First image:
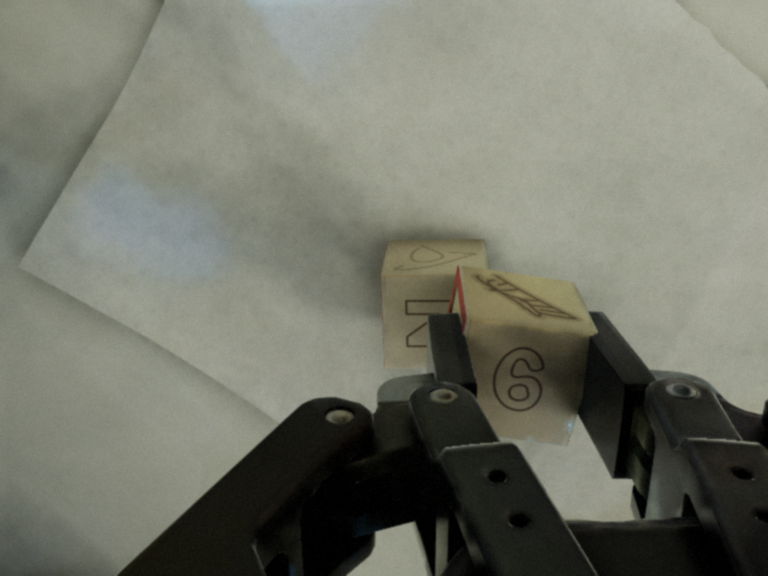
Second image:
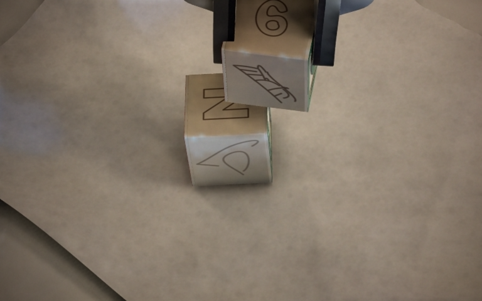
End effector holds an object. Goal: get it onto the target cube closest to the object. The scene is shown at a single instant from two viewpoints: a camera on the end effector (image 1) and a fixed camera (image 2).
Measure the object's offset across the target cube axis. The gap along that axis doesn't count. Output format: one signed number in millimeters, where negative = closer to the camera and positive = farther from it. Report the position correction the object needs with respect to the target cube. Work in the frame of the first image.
3.2
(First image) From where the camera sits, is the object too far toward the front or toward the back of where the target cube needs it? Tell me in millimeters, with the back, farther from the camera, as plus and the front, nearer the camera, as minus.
-3.2 mm
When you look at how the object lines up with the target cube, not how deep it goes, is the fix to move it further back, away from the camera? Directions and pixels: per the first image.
Yes
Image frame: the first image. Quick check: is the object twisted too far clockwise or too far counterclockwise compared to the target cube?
clockwise
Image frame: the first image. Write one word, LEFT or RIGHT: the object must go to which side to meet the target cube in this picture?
LEFT
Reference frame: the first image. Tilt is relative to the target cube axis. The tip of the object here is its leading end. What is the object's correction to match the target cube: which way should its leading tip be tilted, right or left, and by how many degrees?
Right, 2 degrees
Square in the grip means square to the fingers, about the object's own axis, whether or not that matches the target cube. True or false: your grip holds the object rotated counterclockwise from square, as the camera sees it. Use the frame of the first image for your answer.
False
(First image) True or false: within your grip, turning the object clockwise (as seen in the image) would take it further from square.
True
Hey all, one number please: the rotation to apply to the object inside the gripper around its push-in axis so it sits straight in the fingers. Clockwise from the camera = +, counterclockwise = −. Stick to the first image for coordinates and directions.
-9°
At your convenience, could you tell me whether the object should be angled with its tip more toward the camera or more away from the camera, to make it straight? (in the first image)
Away
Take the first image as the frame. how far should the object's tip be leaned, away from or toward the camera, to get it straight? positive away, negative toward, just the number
+2°
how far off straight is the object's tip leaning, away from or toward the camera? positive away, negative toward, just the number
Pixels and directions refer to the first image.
-2°
